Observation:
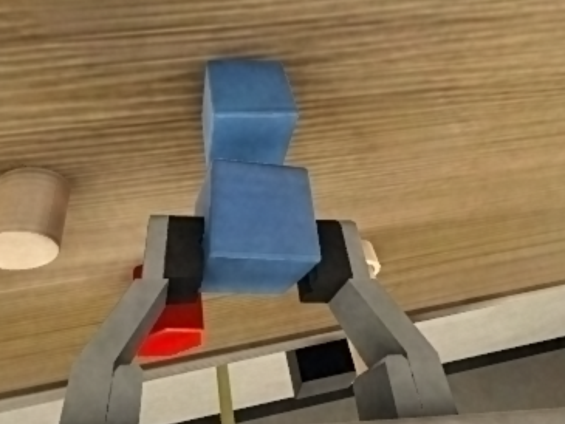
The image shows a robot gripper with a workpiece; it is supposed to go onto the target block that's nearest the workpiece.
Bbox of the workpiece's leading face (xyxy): [194, 155, 309, 208]
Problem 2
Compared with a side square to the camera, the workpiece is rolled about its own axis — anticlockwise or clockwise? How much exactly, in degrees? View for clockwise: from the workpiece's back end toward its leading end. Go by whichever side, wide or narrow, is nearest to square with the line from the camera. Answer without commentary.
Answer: Clockwise, 18 degrees
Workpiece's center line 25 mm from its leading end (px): x=253, y=267
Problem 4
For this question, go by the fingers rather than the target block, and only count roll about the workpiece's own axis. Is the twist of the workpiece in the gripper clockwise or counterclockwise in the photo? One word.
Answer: clockwise
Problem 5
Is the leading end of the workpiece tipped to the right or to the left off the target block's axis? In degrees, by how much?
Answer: Right, 7 degrees
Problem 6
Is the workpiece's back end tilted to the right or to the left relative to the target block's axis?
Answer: Left
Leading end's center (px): x=249, y=184
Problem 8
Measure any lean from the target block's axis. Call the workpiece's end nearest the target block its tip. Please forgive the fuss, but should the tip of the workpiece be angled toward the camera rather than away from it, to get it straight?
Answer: No
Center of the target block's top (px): x=251, y=144
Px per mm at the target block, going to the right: 2.9
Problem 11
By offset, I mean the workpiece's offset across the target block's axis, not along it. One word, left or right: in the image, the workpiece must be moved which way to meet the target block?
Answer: right
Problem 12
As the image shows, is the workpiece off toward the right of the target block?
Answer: No
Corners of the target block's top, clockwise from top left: x=214, y=115, x=300, y=113, x=283, y=169, x=206, y=173
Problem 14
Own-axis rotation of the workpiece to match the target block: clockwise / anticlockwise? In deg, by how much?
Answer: Anticlockwise, 8 degrees
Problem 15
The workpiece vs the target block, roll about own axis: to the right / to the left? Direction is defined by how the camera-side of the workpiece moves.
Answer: Right
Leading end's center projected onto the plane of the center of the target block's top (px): x=241, y=146
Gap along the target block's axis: 15.2 mm
